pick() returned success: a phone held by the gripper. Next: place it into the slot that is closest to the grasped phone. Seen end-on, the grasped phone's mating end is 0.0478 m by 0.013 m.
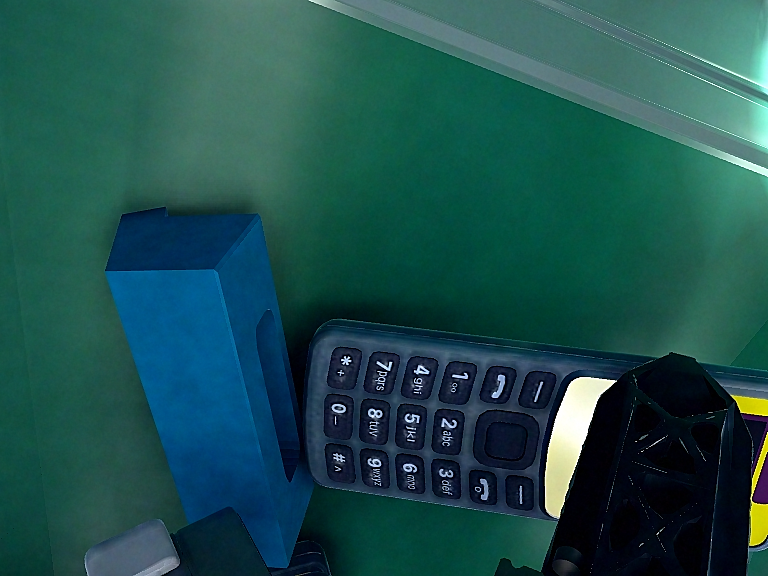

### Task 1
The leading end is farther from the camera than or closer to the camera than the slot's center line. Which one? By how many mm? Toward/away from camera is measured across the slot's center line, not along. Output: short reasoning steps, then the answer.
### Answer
Leading end at (305, 400), slot at (280, 397)
Gap along the axis ≈ 3.2 mm
Pushed straight in, it lands at (294, 400)
Its miss has a component of 14.2 px farther from the camera
Scale that way ≈ 1.22 px/mm
Offset = 14.2 / 1.22 = 11.6 mm
=> farther, 11.6 mm
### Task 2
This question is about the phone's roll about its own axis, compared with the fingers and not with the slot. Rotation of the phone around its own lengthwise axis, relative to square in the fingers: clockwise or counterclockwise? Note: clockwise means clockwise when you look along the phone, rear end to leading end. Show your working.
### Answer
Across its leading end, its midline runs from (304, 456) to (306, 340)
Square in the fingers, that would run from (307, 447) to (303, 347)
So it's rolled about 11° clockwise
=> clockwise
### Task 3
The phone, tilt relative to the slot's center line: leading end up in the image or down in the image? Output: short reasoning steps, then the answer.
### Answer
Leading end at (305, 400)
50 mm back along its center line: (493, 426)
If it were straight, that would be at (495, 403)
The difference has a component of 22.7 px down in the image
At about 3.97 px/mm, that's 22.7 / 3.97 = 5.7 mm
Its rear end leans asin(5.7 / 50) = 7° that way, so its leading end points up in the image
=> up
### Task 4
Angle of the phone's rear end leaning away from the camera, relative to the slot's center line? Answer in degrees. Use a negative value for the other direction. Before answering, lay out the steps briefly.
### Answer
If it were straight, the phone would be seen about 73° from end-on
It's seen about 78° from end-on
Its rear end leans 78 - 73 = 5° farther from the camera, so its leading end points closer to the camera
=> 5
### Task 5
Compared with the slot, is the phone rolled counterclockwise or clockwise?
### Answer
clockwise
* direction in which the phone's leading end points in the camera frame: [-0.99, -0.11, 0.12]
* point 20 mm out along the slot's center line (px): (357, 399)
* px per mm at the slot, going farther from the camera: 1.3
